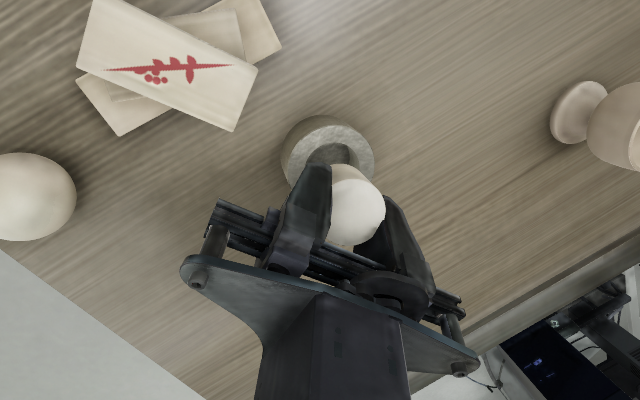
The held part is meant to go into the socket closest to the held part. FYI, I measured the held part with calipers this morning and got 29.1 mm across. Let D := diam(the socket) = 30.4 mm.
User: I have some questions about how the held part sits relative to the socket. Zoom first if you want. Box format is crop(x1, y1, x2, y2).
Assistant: crop(240, 100, 390, 250)
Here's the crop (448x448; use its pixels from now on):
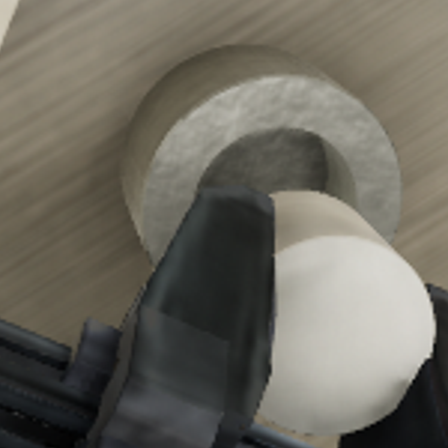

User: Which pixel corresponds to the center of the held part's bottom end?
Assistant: (293, 277)

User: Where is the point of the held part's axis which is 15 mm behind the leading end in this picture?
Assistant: (311, 306)

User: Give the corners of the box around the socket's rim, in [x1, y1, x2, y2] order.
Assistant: [192, 127, 357, 288]

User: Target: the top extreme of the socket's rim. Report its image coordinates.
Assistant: (276, 126)

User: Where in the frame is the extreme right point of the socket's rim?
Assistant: (357, 204)

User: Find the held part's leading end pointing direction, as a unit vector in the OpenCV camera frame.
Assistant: [-0.13, -0.30, 0.94]

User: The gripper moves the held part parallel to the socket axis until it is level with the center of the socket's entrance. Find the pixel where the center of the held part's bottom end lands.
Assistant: (263, 234)

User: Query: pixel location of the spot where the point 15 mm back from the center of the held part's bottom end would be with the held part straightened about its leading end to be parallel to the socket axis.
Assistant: (320, 315)

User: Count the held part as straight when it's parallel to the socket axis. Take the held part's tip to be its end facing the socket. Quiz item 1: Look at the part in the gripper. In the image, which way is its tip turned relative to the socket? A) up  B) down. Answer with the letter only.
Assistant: B

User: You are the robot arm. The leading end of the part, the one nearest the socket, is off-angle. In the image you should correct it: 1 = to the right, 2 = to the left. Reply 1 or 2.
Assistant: 2

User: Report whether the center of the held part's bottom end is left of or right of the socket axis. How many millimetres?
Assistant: 2.2 mm left

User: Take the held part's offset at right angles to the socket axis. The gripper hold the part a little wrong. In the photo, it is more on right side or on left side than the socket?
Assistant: Left side

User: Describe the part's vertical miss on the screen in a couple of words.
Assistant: Too far down

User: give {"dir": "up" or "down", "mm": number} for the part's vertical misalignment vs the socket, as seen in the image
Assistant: {"dir": "down", "mm": 4.3}
